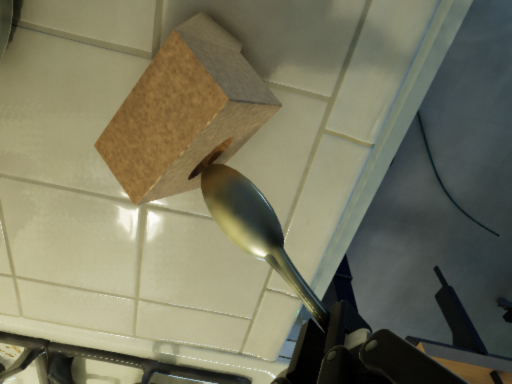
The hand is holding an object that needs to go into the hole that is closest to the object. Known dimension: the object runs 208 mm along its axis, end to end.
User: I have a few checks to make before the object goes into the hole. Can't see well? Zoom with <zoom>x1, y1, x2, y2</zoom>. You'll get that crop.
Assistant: <zoom>90, 30, 390, 330</zoom>
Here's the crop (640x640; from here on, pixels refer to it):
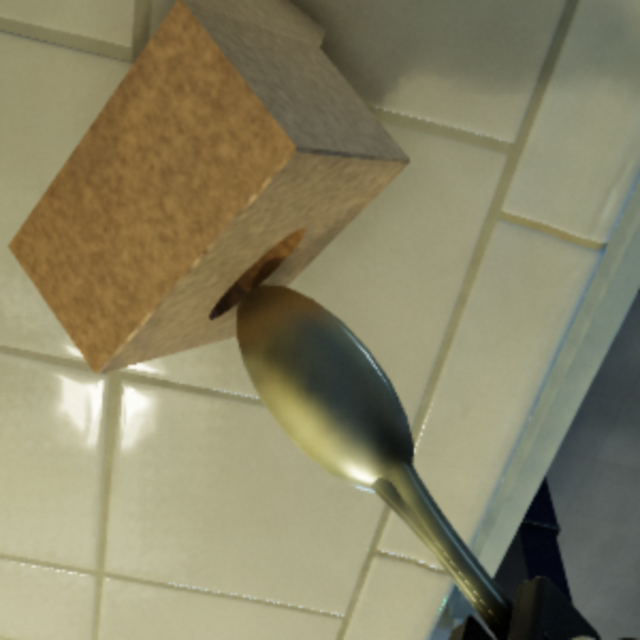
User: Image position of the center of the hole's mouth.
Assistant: (256, 275)
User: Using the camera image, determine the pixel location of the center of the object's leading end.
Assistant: (245, 292)
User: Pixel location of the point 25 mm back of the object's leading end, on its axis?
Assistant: (308, 372)
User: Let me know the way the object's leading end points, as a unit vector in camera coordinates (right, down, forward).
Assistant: [-0.62, -0.78, 0.10]
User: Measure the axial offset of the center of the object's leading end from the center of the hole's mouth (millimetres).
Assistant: 0.1
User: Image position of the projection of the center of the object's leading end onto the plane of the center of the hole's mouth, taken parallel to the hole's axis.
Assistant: (245, 292)
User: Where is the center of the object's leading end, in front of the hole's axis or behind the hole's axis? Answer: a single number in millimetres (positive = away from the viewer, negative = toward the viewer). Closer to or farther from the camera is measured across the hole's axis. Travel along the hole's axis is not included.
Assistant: 5.9
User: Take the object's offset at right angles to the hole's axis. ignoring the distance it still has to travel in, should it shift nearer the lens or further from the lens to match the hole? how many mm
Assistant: nearer the lens, 5.9 mm
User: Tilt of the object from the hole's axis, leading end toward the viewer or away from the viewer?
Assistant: toward
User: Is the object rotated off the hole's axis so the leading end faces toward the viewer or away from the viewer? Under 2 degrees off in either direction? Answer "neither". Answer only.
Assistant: toward
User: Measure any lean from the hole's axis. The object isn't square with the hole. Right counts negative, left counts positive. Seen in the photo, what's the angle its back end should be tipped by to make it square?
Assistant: 2°
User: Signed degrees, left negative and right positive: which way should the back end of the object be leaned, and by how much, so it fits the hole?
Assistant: -2°
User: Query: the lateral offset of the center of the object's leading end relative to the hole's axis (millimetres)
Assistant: 7.4
